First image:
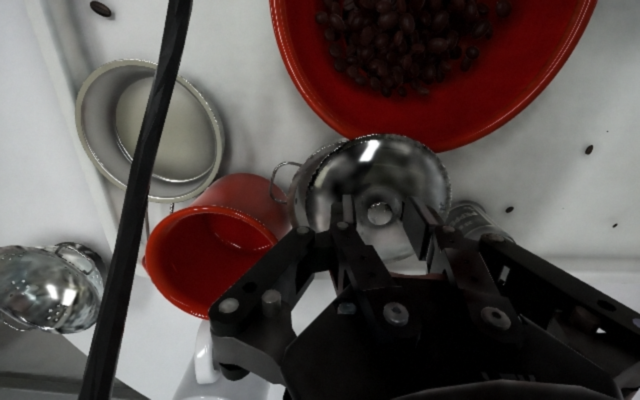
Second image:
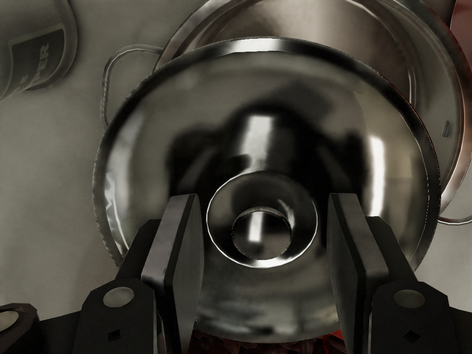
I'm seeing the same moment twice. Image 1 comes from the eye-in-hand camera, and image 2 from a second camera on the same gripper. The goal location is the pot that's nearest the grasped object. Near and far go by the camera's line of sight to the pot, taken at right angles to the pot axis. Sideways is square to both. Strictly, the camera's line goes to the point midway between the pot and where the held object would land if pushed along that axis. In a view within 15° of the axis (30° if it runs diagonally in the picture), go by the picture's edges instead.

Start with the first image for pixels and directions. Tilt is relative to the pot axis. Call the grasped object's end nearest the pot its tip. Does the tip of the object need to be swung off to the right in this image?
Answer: No.

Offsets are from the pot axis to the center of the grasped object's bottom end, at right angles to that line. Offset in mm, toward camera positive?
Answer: 6.0 mm

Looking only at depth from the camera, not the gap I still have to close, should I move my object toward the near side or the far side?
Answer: Toward the far side.

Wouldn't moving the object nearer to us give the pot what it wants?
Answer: No

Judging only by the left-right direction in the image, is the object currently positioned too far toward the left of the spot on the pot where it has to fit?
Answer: No

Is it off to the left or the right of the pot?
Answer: right

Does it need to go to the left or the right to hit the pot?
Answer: left
